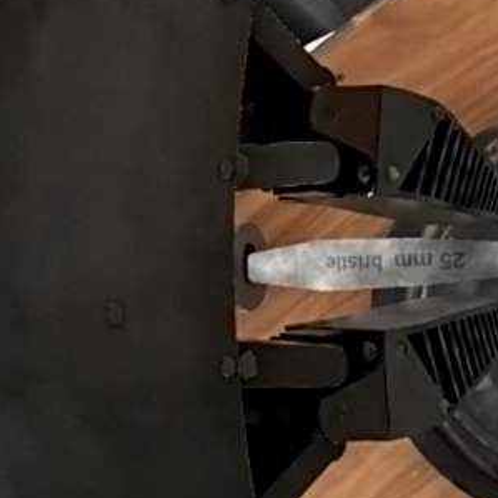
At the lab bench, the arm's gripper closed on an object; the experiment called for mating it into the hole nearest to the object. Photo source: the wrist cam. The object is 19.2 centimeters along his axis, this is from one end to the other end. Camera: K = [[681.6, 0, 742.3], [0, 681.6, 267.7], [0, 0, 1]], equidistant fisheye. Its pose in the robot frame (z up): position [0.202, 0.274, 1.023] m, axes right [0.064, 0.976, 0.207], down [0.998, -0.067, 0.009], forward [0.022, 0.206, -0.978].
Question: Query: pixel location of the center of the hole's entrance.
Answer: (249, 266)

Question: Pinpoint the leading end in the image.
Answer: (253, 267)

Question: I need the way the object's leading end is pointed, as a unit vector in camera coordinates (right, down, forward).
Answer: [-1.00, 0.02, 0.03]

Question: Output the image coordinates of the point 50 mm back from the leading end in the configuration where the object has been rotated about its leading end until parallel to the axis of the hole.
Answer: (390, 264)

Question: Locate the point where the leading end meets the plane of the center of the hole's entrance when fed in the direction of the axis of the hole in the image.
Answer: (240, 267)

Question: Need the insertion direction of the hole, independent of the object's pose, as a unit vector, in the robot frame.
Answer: [-0.05, -1.00, 0.00]

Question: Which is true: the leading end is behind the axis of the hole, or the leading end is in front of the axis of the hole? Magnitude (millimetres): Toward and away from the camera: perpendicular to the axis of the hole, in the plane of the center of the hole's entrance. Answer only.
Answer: In front, 7.0 mm

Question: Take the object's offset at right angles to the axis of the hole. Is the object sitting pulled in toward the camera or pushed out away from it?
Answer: Pulled in toward the camera, 7.0 mm.

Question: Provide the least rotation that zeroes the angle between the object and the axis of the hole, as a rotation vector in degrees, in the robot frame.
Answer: [-14, 1, 0]

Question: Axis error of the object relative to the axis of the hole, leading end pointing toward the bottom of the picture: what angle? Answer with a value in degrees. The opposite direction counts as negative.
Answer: 1

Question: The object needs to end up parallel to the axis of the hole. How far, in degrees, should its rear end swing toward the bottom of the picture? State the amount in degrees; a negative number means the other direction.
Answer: 1

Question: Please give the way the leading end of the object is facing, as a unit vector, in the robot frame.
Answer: [-0.04, -0.97, -0.24]

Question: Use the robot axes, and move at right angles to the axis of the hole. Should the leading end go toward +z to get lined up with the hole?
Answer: No

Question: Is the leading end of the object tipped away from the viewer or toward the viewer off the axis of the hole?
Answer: Away

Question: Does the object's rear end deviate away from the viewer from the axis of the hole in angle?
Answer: No

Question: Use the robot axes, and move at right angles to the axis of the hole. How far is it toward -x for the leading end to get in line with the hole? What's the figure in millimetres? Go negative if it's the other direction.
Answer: 0.4
